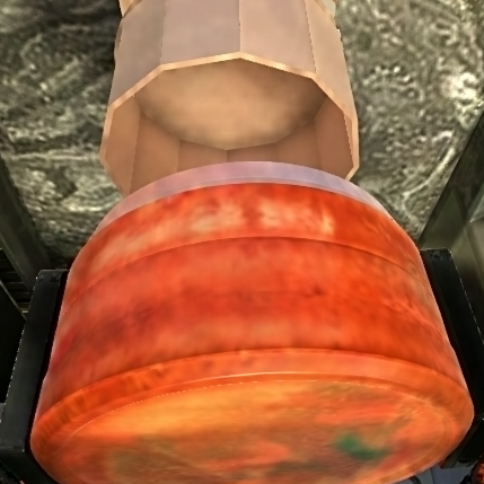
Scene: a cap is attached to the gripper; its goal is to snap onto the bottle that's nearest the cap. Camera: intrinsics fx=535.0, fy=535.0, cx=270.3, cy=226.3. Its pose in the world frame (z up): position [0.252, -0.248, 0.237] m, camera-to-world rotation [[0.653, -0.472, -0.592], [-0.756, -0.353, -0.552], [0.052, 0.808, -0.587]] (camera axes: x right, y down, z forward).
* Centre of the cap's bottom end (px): [247, 274]
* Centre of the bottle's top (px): [232, 161]
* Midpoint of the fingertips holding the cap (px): [246, 258]
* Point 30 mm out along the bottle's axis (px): [233, 263]
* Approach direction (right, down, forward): [-0.05, -0.81, 0.59]
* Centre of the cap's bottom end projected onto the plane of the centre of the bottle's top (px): [243, 160]
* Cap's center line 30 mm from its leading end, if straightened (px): [251, 417]
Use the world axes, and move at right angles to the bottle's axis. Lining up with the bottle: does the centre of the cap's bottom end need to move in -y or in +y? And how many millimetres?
+y, 1.8 mm
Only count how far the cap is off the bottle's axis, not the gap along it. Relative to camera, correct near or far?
Far
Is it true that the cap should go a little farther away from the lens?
Yes
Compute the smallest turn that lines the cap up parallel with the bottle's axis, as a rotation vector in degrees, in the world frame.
[1, -4, 0]
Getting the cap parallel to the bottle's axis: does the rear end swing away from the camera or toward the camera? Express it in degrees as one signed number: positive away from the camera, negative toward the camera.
4
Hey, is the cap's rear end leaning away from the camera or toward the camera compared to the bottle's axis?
Toward
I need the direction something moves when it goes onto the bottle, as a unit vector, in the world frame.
[0.00, 0.00, -1.00]
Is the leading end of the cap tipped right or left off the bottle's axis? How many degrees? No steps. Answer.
Left, 1 degree
